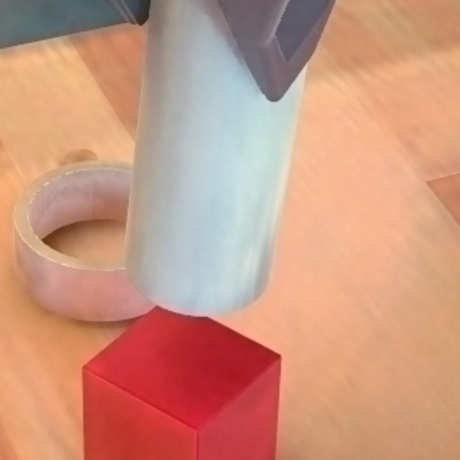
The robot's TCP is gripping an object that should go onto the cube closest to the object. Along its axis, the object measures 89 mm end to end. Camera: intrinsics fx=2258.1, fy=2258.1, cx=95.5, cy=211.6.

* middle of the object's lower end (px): [197, 266]
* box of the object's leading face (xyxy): [122, 217, 271, 319]
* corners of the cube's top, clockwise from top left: [79, 366], [168, 293], [284, 353], [197, 431]
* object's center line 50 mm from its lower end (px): [225, 62]
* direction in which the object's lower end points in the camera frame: [-0.07, 0.75, 0.66]

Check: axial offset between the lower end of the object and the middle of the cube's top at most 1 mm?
no
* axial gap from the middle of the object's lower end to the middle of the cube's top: 19.2 mm
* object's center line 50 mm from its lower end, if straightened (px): [204, 52]
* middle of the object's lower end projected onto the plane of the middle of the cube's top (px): [194, 340]

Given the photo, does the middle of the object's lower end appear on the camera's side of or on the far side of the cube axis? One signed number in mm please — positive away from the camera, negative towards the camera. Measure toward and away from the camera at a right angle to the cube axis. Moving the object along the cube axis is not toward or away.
5.7

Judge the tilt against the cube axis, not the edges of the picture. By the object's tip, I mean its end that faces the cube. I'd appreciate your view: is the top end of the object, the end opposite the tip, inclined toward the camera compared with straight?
Yes

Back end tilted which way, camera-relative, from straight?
Toward the camera.

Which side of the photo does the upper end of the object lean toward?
The right.
